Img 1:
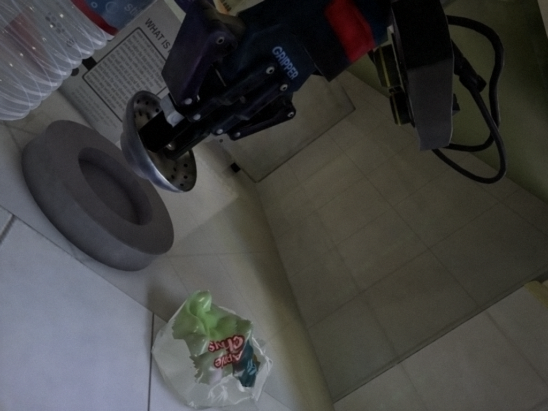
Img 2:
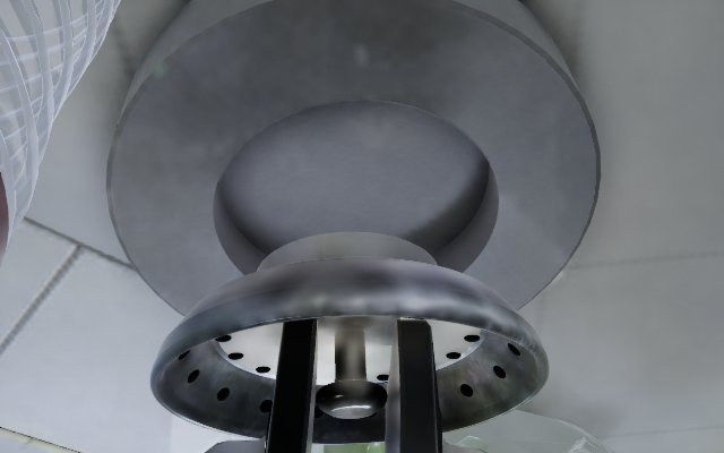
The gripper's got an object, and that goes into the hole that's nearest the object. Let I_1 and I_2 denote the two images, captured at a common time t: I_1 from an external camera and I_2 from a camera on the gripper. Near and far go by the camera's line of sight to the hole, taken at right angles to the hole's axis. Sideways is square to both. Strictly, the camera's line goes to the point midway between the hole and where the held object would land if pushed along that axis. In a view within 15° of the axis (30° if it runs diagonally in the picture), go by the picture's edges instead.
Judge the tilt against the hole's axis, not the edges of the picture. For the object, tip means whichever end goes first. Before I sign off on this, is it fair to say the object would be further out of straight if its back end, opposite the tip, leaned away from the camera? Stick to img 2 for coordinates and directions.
Yes
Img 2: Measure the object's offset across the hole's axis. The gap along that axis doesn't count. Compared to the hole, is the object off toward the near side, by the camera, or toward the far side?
Toward the near side, 8.4 mm.
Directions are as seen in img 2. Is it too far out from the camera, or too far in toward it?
Too far in toward the camera, 8.4 mm.
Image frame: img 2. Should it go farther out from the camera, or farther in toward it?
Farther out from the camera, 8.4 mm.
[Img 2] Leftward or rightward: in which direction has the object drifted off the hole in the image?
Leftward
